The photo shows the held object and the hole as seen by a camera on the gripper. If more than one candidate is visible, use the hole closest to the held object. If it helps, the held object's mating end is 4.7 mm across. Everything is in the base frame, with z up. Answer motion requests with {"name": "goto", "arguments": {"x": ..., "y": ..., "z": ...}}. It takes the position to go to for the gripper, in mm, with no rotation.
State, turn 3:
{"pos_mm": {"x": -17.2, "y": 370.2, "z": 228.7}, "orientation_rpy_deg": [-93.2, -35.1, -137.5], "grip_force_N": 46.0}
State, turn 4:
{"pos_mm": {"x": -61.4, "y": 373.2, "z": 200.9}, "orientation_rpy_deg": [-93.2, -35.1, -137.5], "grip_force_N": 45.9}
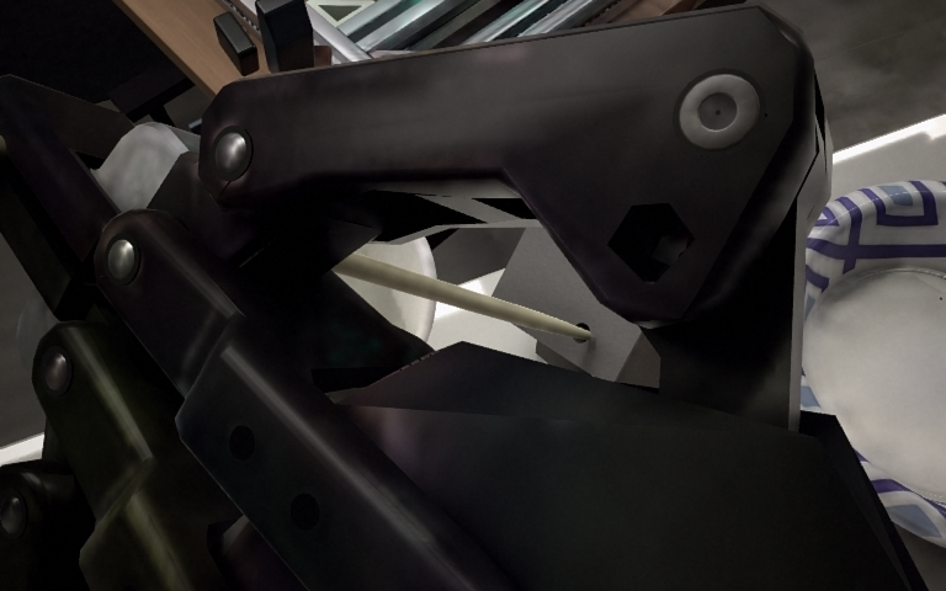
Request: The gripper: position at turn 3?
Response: {"x": -17.2, "y": 370.2, "z": 228.7}
